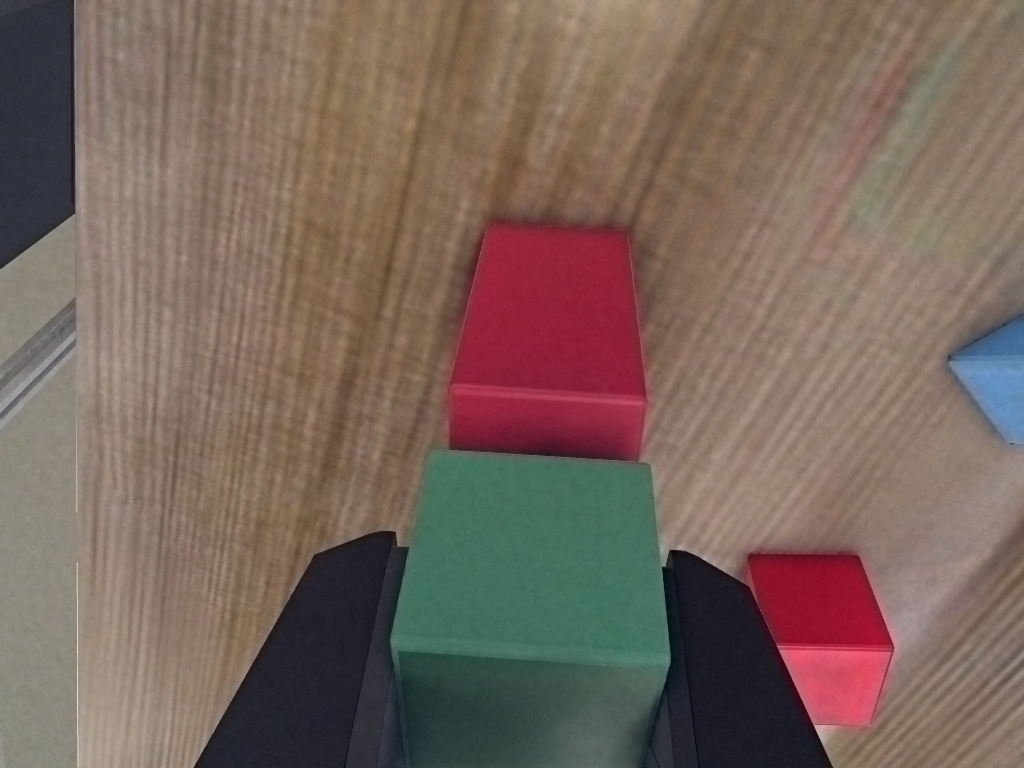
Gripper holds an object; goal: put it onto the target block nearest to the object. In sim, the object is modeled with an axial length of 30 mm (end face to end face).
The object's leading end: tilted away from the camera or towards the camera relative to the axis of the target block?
Towards

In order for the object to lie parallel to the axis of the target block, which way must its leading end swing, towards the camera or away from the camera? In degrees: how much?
Away, 5°

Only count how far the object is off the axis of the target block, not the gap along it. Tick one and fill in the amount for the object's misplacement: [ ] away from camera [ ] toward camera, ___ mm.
Away from camera, 0.9 mm

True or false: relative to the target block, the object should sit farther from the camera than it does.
False

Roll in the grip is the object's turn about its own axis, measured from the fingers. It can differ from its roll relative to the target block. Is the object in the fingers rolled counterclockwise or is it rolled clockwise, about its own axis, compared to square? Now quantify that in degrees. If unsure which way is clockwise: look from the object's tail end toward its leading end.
Counterclockwise, 1°

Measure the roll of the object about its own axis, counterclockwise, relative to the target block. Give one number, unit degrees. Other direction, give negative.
0

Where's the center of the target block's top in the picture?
x=542, y=471

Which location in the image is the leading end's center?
x=535, y=526

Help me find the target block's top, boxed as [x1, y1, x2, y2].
[445, 386, 650, 547]

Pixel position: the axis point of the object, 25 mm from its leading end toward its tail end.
x=526, y=688

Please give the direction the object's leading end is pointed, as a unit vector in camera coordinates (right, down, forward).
[0.06, -0.62, 0.78]

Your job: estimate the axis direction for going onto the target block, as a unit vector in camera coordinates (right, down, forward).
[0.07, -0.56, 0.83]

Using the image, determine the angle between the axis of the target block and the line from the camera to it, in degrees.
40°

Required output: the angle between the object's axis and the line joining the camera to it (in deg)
49°

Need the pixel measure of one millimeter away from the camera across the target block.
5.1

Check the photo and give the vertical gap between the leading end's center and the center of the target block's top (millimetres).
11.1 mm

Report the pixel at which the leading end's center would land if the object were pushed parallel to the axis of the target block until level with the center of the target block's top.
x=538, y=475
